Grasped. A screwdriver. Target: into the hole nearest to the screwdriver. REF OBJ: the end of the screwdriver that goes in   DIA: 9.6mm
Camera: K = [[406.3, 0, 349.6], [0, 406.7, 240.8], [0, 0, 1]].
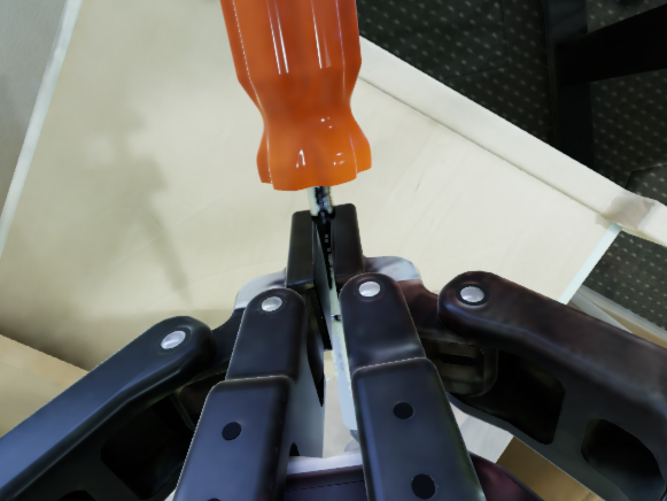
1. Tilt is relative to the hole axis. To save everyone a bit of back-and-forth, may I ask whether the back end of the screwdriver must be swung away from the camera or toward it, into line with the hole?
Away

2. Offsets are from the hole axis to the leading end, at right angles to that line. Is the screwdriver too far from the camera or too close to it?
Too close to the camera, by 1.0 mm.

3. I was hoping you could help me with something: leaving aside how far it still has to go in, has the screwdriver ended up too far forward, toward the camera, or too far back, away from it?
forward
